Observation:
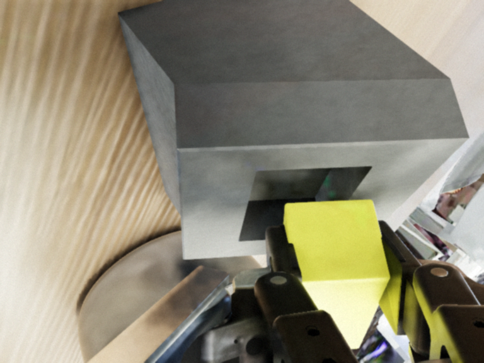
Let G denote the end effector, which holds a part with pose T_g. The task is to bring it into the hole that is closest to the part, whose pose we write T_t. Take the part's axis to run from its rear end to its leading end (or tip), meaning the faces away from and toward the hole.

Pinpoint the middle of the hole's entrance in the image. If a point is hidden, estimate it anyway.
x=294, y=209

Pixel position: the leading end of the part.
x=319, y=246

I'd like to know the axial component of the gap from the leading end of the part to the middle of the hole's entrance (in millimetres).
8.8

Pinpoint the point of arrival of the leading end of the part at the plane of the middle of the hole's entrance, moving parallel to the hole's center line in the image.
x=316, y=224

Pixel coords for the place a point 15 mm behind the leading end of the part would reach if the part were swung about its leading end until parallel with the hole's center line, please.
x=326, y=286

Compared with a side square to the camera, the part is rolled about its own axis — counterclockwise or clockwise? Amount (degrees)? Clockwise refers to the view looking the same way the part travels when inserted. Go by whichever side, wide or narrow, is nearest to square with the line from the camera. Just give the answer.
10° clockwise

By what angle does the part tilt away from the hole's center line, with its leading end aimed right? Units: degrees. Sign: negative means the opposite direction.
0

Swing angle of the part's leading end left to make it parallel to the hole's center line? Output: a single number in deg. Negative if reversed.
0

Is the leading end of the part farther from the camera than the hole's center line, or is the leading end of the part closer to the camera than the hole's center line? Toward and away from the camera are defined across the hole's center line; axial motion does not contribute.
Farther

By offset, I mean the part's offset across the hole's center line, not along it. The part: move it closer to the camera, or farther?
Closer

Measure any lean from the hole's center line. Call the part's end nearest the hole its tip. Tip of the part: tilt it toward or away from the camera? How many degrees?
Toward, 14°

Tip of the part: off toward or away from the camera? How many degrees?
Away, 14°

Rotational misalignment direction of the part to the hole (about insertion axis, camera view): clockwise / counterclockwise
counterclockwise
